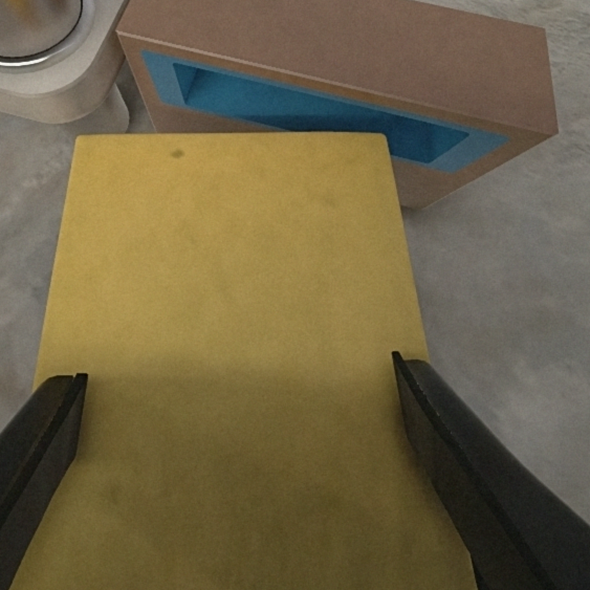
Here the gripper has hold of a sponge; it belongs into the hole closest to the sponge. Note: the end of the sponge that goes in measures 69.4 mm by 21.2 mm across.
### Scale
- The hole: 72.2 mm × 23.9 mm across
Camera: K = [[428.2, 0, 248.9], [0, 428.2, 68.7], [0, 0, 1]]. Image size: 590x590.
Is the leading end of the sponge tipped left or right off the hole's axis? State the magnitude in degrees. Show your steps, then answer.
Leading end at [233, 147]
50 mm back along its center line: [237, 405]
If it were straight, that would be at [164, 395]
The difference has a component of 73.6 px right
At about 5.42 px/mm, that's 73.6 / 5.42 = 13.6 mm
Its back end leans asin(13.6 / 50) = 16° that way, so its leading end points left
Answer: left, 16 deg
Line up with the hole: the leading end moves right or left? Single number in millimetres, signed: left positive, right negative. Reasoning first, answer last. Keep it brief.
Leading end at [233, 147], hole at [309, 116]
Gap along the axis ≈ 13.8 mm
Pushed straight in, it lands at [247, 98]
Its miss has a component of 65.1 px left
Scale that way ≈ 3.86 px/mm
Offset = 65.1 / 3.86 = 16.9 mm
Answer: -16.9
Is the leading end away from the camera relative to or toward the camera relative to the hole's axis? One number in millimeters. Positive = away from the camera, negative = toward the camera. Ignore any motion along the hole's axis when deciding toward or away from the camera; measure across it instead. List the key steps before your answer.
Leading end at [233, 147], hole at [309, 116]
Gap along the axis ≈ 13.8 mm
Pushed straight in, it lands at [247, 98]
Its miss has a component of 3.2 px toward the camera
Scale that way ≈ 1.67 px/mm
Offset = 3.2 / 1.67 = 1.9 mm
Answer: -1.9
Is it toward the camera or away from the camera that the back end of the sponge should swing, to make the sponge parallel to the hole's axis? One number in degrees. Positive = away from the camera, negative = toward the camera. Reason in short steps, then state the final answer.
If it were straight, the sponge would be seen about 71° from end-on
It's seen about 70° from end-on
Its back end leans 71 - 70 = 1° toward the camera, so its leading end points away from the camera
Answer: 1
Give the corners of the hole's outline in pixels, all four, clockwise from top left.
[172, 61], [472, 132], [430, 165], [182, 104]
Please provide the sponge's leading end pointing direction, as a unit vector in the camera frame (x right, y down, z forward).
[-0.03, -0.86, 0.51]
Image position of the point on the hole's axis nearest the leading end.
[300, 166]
